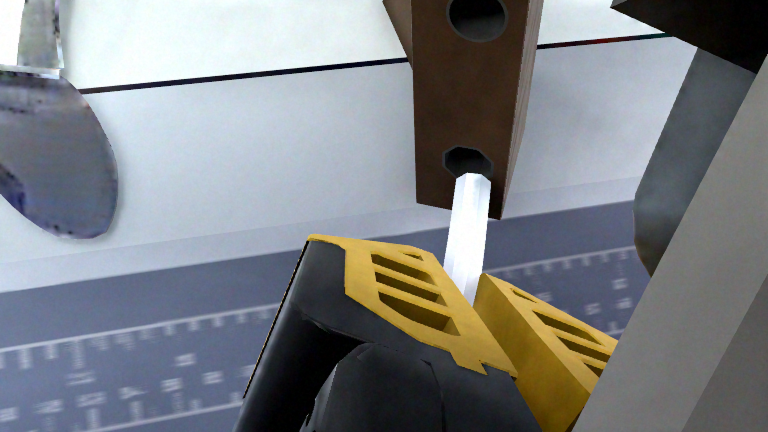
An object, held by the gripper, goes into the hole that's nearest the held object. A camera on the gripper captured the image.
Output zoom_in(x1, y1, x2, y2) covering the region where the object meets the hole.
zoom_in(380, 110, 570, 300)
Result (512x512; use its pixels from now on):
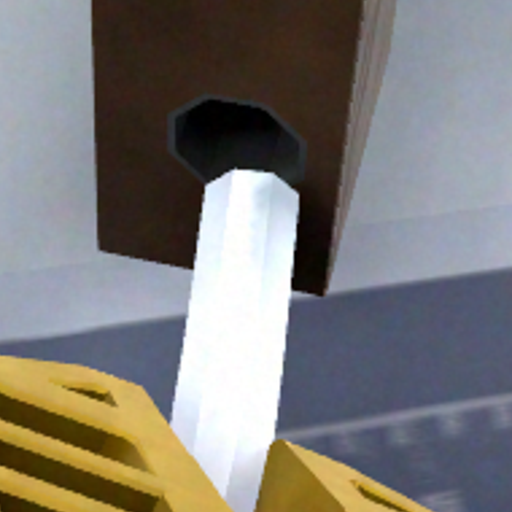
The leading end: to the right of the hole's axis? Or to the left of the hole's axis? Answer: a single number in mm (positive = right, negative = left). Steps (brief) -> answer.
Leading end at (252, 201), hole at (236, 146)
Gap along the axis ≈ 4.1 mm
Pushed straight in, it lands at (262, 166)
Its miss has a component of 31.4 px right
Scale that way ≈ 11.76 px/mm
Offset = 31.4 / 11.76 = 2.7 mm
Answer: +2.7
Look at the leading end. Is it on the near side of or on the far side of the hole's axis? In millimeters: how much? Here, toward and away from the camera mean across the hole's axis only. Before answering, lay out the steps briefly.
Leading end at (252, 201), hole at (236, 146)
Gap along the axis ≈ 4.1 mm
Pushed straight in, it lands at (262, 166)
Its miss has a component of 11.4 px to the far side
Scale that way ≈ 7.86 px/mm
Offset = 11.4 / 7.86 = 1.5 mm
Answer: far side, 1.5 mm
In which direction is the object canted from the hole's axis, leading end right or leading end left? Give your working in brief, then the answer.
Leading end at (252, 201)
20 mm back along its center line: (219, 395)
If it were straight, that would be at (195, 388)
The difference has a component of 25.0 px right
At about 12.93 px/mm, that's 25.0 / 12.93 = 1.9 mm
Its tail end leans asin(1.9 / 20) = 5° that way, so its leading end points left
Answer: left
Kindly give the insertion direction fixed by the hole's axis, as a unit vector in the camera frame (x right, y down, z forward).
[0.30, -0.76, 0.58]
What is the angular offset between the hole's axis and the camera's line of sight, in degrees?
48°
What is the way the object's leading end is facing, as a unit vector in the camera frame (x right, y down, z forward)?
[0.21, -0.78, 0.59]
